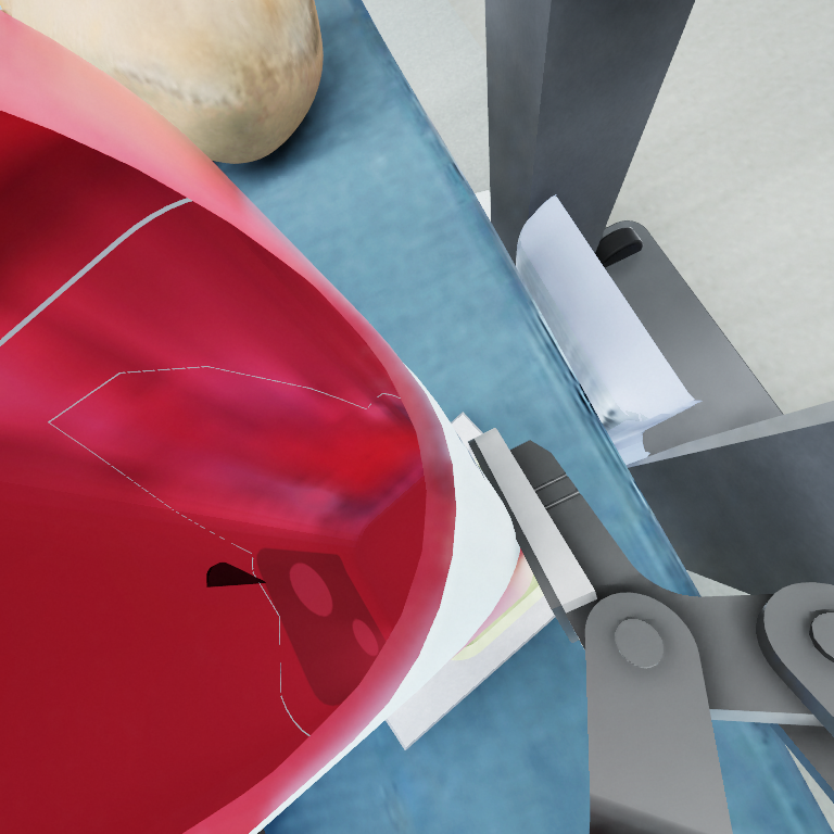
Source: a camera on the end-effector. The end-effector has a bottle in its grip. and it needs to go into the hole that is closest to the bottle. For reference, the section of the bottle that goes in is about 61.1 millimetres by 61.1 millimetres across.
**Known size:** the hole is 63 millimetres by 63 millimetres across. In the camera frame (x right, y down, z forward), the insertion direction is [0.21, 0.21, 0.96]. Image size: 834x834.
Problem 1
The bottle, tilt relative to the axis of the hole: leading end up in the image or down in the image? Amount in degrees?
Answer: 10 degrees down
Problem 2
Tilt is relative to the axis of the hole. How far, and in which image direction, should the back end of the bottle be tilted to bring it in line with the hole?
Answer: 6° to the right
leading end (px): [439, 554]
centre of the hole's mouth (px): [455, 552]
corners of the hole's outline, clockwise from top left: [358, 541], [460, 450], [564, 563], [449, 665]
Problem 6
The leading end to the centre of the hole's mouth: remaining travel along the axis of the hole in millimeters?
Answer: Can't tell exactly from nearly end-on: roughly 0 to 18 mm. A look from the side would settle it.
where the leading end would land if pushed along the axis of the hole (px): [443, 550]
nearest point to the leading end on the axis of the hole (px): [451, 556]
